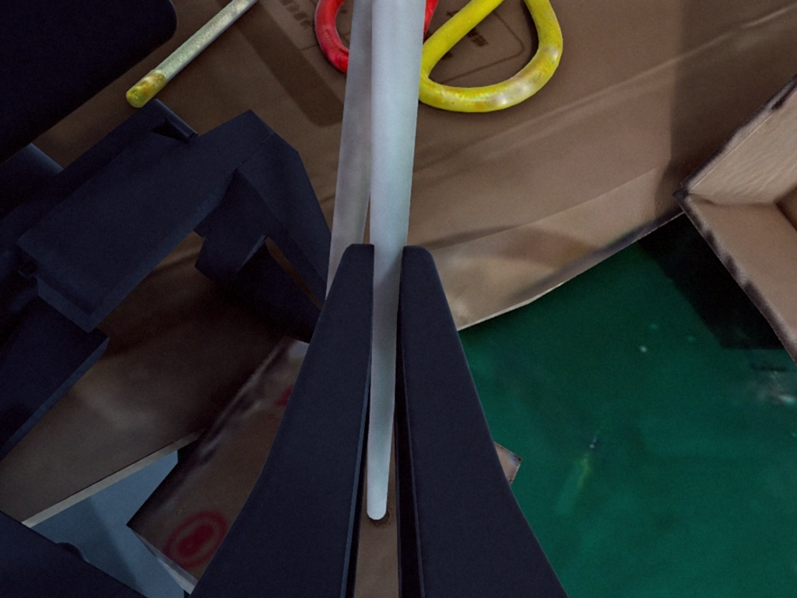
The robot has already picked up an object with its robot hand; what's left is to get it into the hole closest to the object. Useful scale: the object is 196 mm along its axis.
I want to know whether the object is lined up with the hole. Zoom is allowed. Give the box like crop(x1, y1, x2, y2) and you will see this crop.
crop(320, 450, 420, 550)
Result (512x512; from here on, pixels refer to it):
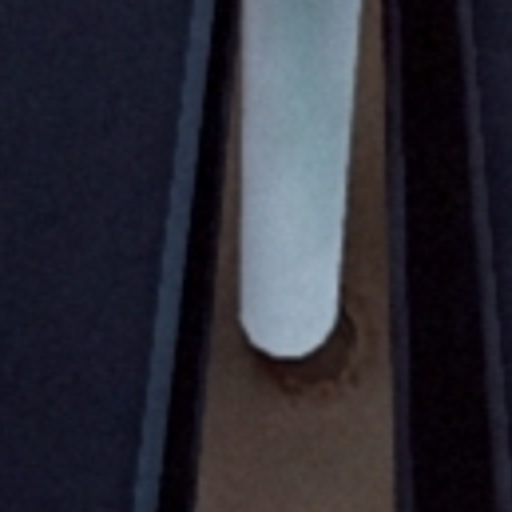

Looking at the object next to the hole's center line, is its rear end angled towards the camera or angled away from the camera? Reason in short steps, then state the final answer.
Leading end at [287, 312]
30 mm back along its center line: [298, 81]
If it were straight, that would be at [337, 114]
The difference has a component of 21.6 px away from the camera
At about 23.6 px/mm, that's 21.6 / 23.6 = 0.9 mm
Its rear end leans asin(0.9 / 30) = 2° that way, so its leading end points towards the camera
So: away

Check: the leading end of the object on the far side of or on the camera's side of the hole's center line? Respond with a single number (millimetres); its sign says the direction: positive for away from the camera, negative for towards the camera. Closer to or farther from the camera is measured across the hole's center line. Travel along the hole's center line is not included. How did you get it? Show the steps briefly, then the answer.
Leading end at [287, 312], hole at [311, 339]
Gap along the axis ≈ 4.9 mm
Pushed straight in, it lands at [281, 338]
Its miss has a component of 8.5 px towards the camera
Scale that way ≈ 20.31 px/mm
Offset = 8.5 / 20.31 = 0.4 mm
So: -0.4

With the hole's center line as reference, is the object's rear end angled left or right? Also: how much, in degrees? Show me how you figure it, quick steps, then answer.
Leading end at [287, 312]
30 mm back along its center line: [298, 81]
If it were straight, that would be at [337, 114]
The difference has a component of 46.8 px left
At about 24.01 px/mm, that's 46.8 / 24.01 = 1.9 mm
Its rear end leans asin(1.9 / 30) = 4° that way, so its leading end points right
So: left, 4°

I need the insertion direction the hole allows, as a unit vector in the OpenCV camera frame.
[-0.10, 0.54, 0.83]
